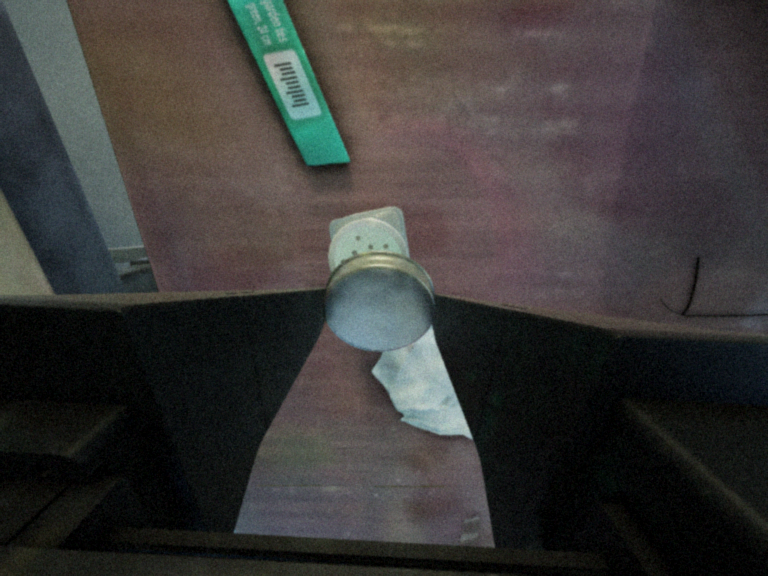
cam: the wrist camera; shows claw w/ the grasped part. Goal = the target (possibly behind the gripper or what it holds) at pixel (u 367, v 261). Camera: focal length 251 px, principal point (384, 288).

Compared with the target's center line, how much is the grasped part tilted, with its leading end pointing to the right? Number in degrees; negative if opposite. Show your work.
Leading end at (380, 298)
10 mm back along its center line: (379, 313)
If it were straight, that would be at (379, 307)
The difference has a component of 1.8 px to the right
At about 2.62 px/mm, that's 1.8 / 2.62 = 0.7 mm
Its rear end leans asin(0.7 / 10) = 4° that way, so its leading end points to the left
Answer: -4
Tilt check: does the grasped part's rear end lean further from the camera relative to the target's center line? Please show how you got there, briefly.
If it were straight, the grasped part would be seen about 21° from end-on
It's seen about 37° from end-on
Its rear end leans 37 - 21 = 16° further from the camera, so its leading end points nearer to the camera
Answer: Yes
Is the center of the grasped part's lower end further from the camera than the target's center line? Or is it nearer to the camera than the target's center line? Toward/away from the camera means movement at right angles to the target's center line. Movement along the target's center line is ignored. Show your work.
Leading end at (380, 298), target at (367, 261)
Gap along the axis ≈ 20.7 mm
Pushed straight on, it lands at (381, 283)
Its miss has a component of 18.1 px further from the camera
Scale that way ≈ 1.98 px/mm
Offset = 18.1 / 1.98 = 9.1 mm
Answer: Further
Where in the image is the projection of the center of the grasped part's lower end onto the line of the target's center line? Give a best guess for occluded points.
(363, 272)
